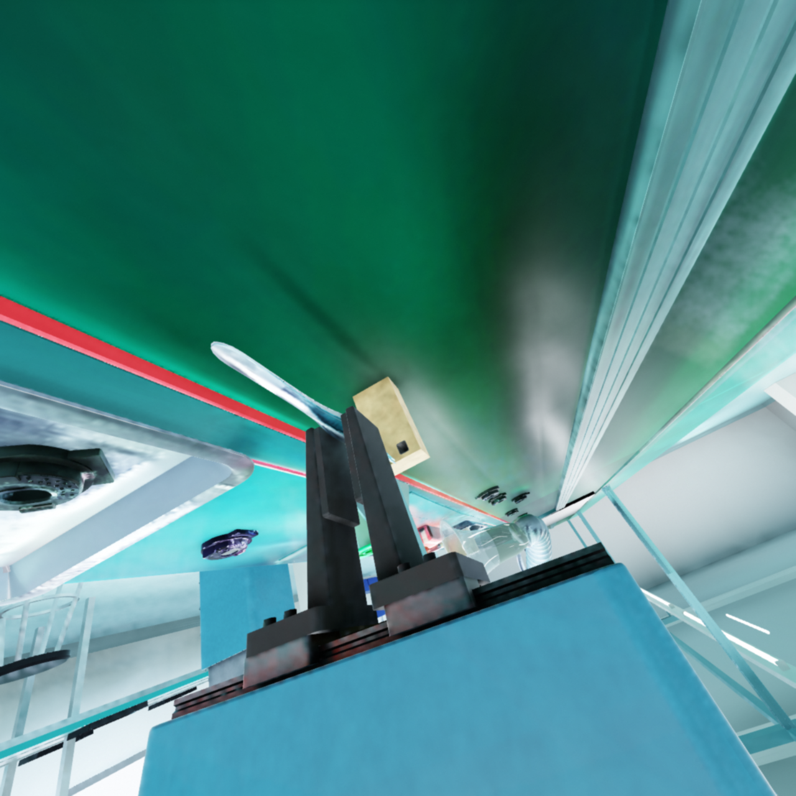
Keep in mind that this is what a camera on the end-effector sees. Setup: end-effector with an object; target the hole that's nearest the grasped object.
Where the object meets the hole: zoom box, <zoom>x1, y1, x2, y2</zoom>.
<zoom>360, 430, 460, 530</zoom>
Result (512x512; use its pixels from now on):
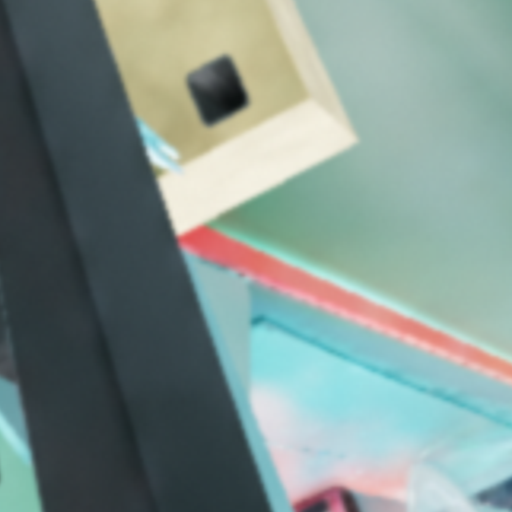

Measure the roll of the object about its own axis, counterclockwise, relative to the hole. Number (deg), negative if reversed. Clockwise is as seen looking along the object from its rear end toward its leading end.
-2

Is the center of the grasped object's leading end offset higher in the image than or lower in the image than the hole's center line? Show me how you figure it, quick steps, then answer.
Leading end at (179, 163), hole at (217, 90)
Gap along the axis ≈ 1.7 mm
Pushed straight in, it lands at (184, 167)
Its miss has a component of 73.1 px down in the image
Scale that way ≈ 7.91 px/mm
Offset = 73.1 / 7.91 = 9.2 mm
Final answer: lower

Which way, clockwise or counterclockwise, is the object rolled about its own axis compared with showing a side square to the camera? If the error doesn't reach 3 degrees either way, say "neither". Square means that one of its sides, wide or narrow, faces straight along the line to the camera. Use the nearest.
clockwise

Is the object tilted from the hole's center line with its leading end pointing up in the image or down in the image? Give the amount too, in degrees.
3 degrees down

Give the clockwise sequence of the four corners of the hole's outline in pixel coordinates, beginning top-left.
(186, 77), (228, 55), (249, 103), (206, 126)

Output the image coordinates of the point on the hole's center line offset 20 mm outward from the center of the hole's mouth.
(157, 42)

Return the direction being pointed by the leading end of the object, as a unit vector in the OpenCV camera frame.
[0.42, 0.44, 0.80]

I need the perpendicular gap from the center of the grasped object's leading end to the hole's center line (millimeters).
10.2
